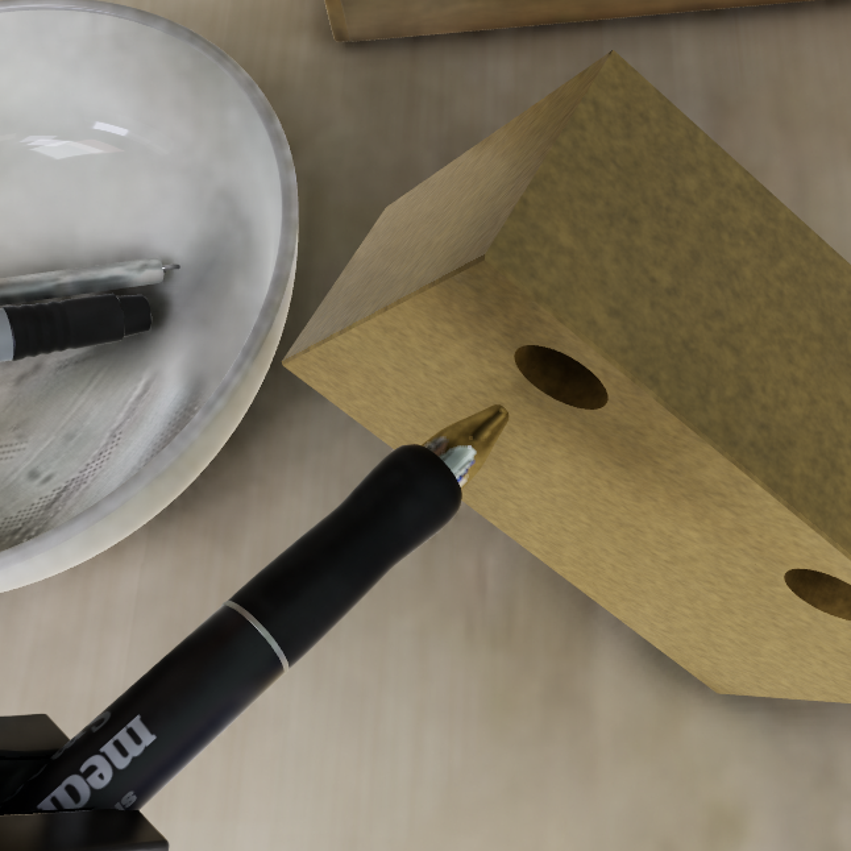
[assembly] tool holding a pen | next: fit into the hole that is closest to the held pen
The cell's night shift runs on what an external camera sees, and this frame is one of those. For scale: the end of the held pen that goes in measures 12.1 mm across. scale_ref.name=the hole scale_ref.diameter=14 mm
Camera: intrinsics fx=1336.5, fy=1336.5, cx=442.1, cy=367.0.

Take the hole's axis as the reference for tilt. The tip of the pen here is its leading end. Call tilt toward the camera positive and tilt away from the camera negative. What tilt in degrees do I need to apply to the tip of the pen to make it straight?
+6°

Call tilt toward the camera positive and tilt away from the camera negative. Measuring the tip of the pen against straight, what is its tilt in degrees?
-6°

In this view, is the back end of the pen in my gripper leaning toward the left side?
Yes

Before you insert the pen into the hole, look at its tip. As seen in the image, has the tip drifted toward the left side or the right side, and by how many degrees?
The right side, 15 degrees

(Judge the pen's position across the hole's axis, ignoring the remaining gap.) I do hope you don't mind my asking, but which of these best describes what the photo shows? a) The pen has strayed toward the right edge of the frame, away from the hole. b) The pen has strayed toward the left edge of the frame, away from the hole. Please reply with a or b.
b

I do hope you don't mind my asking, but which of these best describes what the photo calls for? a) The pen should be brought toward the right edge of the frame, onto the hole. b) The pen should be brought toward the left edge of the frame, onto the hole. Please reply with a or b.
a

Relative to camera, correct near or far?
Near
